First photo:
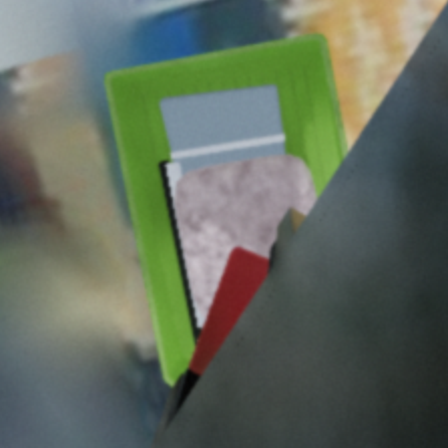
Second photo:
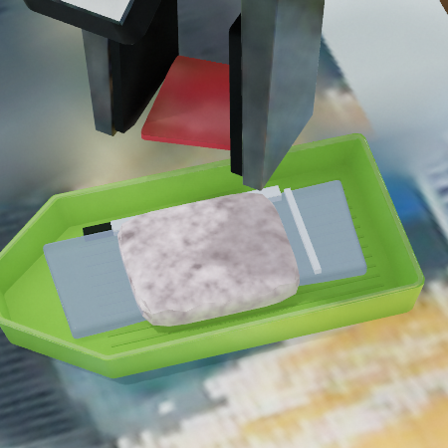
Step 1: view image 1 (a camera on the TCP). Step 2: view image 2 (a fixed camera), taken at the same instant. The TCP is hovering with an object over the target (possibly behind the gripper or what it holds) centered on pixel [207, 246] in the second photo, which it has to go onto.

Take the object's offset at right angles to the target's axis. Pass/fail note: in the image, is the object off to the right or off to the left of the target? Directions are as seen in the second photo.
Off to the right
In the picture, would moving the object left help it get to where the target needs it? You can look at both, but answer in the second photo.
Yes
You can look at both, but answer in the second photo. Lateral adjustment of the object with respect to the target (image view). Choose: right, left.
Left
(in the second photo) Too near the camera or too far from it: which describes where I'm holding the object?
Too near the camera.
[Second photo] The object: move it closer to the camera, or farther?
Farther
